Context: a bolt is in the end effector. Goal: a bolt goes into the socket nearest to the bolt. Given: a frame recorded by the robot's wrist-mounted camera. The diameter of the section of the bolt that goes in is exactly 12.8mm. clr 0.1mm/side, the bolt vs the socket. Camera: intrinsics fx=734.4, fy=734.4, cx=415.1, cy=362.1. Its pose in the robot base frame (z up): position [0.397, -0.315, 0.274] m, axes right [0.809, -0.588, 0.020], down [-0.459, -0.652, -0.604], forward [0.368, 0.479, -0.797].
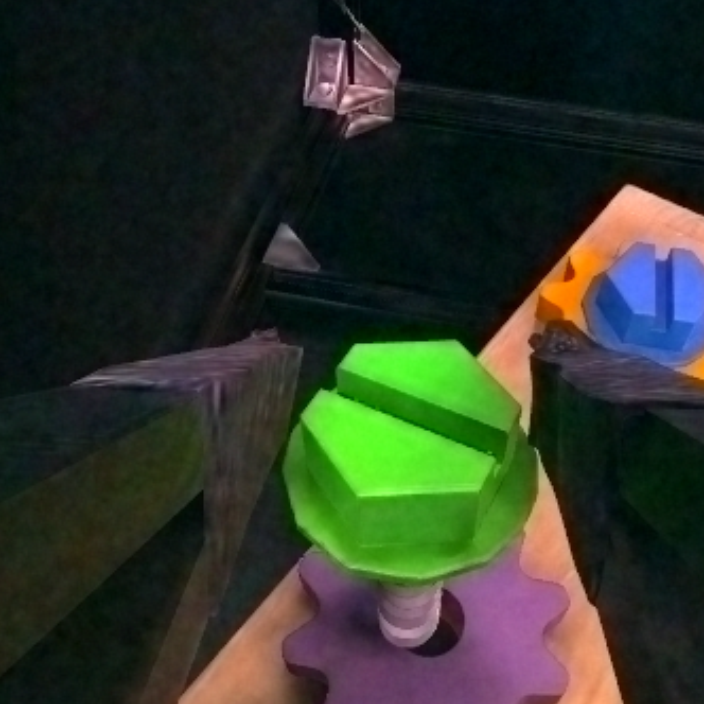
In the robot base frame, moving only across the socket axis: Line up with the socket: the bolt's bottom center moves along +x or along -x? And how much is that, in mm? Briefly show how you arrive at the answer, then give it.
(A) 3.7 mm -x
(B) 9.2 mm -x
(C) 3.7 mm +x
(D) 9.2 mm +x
Move right ≈ 3.7 mm, along [0.76, -0.65, 0.00]
Move farther from the camera ≈ 1.4 mm, along [0.65, 0.76, 0.00]
x: 3.7 × 0.76 + 1.4 × 0.65 = 3.7 mm
Answer: C

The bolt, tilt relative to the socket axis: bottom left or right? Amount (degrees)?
Right, 1°

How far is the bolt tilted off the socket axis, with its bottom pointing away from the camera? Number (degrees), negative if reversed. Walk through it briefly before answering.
If it were straight, the bolt would be seen about 18° from end-on
It's seen about 23° from end-on
Its rear end leans 23 - 18 = 5° farther from the camera, so its bottom points closer to the camera
Answer: -5

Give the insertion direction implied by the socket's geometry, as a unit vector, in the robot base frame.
[0.00, 0.00, -1.00]

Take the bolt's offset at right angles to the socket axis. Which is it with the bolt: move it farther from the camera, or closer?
Move it farther from the camera, 1.4 mm.

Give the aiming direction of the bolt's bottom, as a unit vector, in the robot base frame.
[-0.05, -0.08, -1.00]

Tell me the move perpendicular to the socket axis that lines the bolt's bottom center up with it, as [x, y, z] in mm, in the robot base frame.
[3.7, -1.4, 0.0]
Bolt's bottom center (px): [408, 619]
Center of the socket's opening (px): [428, 619]
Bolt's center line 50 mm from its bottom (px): [410, 459]
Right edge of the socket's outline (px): [464, 622]
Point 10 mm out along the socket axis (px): [430, 600]
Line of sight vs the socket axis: 18°
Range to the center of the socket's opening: 14.5 cm
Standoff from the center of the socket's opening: 3.5 mm
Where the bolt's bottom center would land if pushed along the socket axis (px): [408, 625]
